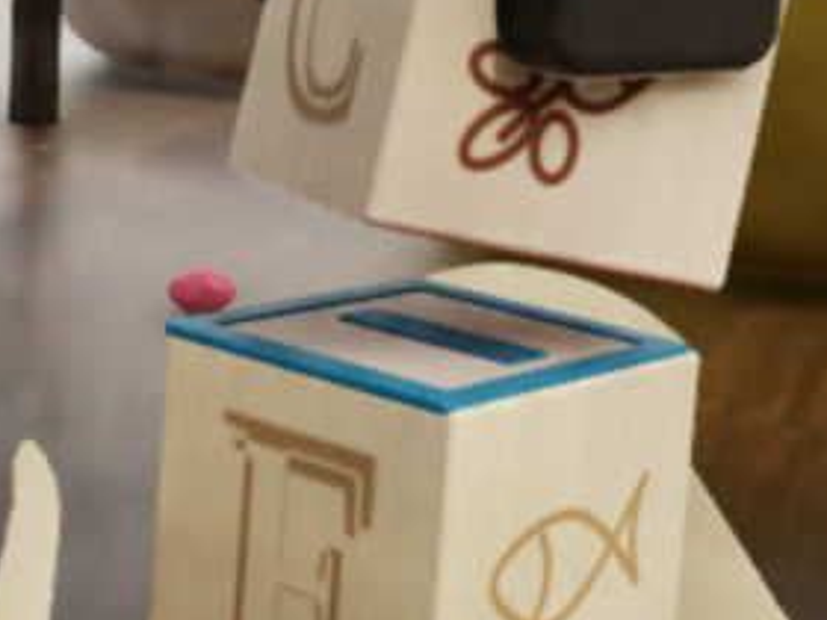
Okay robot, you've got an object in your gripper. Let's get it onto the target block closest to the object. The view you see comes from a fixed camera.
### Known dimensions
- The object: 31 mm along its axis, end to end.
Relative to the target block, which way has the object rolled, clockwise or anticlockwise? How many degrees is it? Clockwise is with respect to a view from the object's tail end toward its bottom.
24.2° clockwise
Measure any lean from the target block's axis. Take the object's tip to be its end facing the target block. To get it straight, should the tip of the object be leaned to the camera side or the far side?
Lean it 7.1° to the far side.
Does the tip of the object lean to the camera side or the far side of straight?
It leans to the camera side, by 7.1°.
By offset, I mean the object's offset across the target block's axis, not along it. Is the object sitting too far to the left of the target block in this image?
No
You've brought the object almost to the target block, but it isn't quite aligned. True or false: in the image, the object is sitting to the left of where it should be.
False
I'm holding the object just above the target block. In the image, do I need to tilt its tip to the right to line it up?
Yes
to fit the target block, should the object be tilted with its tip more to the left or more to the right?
right
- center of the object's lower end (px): (467, 228)
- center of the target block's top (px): (436, 331)
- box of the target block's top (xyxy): [158, 271, 703, 408]
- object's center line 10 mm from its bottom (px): (498, 100)
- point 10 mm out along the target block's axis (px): (445, 201)
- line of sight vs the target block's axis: 75.8°
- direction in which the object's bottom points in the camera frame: [-0.23, 0.97, -0.03]
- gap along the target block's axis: 8 mm
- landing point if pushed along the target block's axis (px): (460, 326)
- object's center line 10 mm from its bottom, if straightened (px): (476, 98)
